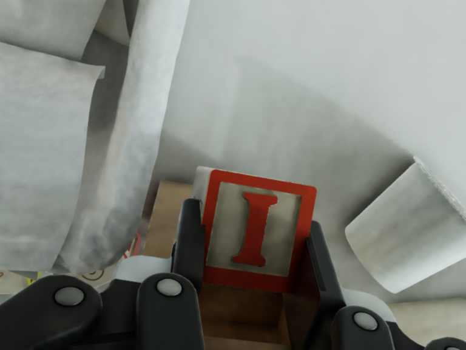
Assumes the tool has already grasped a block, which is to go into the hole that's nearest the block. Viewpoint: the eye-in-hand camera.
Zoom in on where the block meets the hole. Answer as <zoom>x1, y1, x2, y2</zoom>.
<zoom>120, 60, 410, 350</zoom>
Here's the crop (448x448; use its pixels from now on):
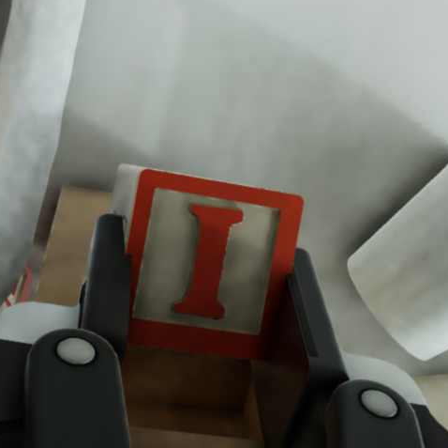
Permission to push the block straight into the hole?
No. Swing the block's tail end 18 degrees towards the camera, pivoting on its leading end. Twist it 6 degrees clockwise, as seen from its tail end. Move the block 5.1 mm right and 4.5 mm towards the camera. Then slide it straight in.
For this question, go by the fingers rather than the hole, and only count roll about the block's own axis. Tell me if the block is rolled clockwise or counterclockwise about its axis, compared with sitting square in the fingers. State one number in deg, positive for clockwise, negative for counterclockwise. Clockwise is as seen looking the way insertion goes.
-5
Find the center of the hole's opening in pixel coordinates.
(194, 379)
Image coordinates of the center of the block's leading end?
(176, 330)
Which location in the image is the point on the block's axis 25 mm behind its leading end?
(199, 201)
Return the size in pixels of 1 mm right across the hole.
5.4
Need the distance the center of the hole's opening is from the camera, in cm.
14.6 cm
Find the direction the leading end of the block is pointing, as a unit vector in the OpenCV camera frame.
[-0.17, 0.98, 0.01]
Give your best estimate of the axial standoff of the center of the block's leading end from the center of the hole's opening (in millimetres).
6.6 mm
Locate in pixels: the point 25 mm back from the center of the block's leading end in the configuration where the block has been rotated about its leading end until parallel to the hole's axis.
(200, 210)
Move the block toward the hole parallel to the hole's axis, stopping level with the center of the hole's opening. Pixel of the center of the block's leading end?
(170, 360)
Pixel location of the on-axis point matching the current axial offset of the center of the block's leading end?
(200, 349)
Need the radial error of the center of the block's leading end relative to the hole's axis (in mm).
6.8 mm
